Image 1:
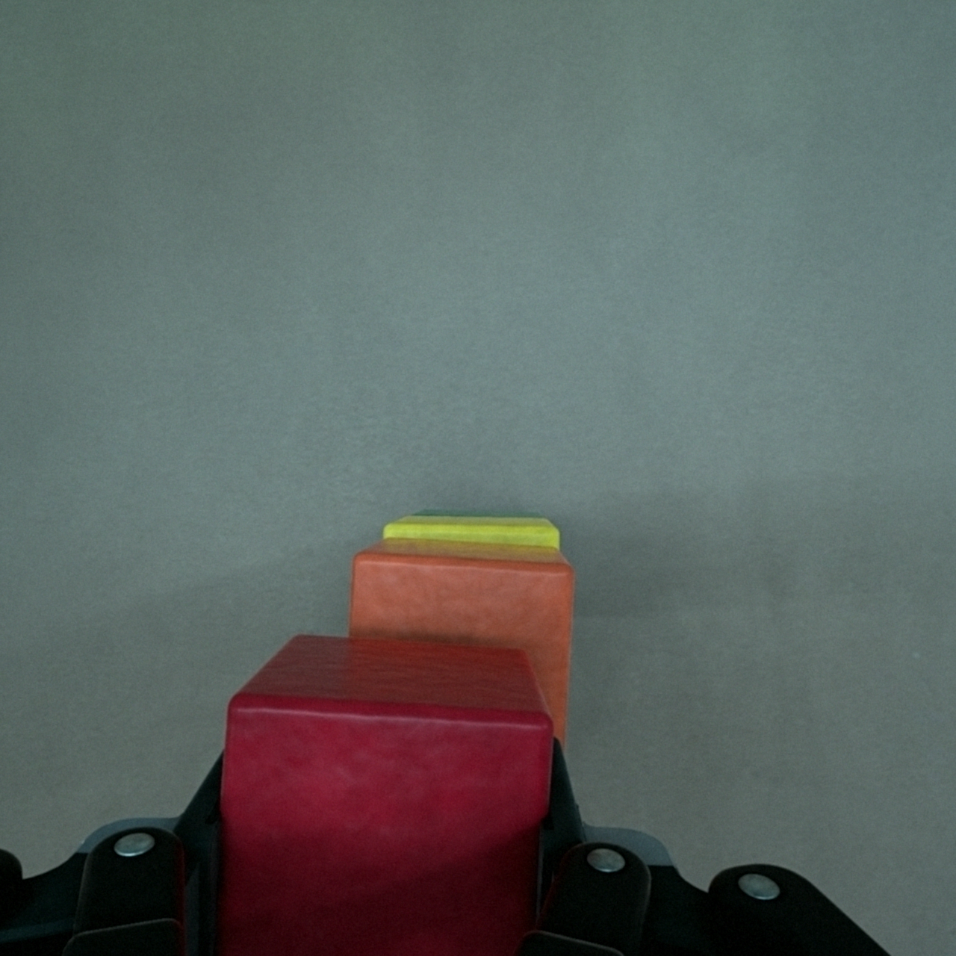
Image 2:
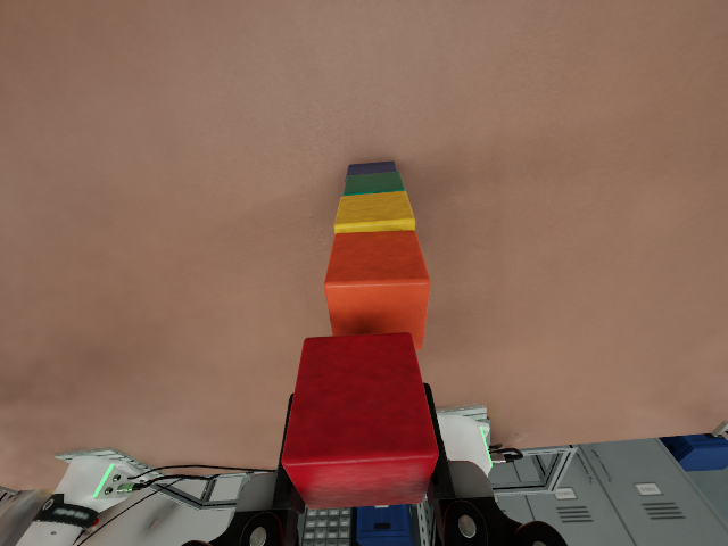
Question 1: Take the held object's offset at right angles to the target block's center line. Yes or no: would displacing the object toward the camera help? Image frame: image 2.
Yes
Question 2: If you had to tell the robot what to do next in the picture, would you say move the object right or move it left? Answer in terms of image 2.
I'd say move it right.
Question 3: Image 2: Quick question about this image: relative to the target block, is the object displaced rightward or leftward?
It's displaced leftward.
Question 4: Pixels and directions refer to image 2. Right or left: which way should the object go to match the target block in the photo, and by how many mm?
Right, 9 mm
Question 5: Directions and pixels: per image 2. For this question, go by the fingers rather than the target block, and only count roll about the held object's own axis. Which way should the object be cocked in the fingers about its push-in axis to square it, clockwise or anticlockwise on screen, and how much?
anticlockwise, 2°
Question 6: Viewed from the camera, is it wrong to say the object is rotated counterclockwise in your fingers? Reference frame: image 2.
Yes
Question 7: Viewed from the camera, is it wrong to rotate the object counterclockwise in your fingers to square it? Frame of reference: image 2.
No
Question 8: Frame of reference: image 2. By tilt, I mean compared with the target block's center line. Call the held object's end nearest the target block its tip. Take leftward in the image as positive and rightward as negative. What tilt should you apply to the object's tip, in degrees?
-3°
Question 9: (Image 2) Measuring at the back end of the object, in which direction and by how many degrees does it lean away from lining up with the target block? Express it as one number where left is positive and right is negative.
-3°
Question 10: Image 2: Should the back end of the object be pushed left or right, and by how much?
Left, 3°
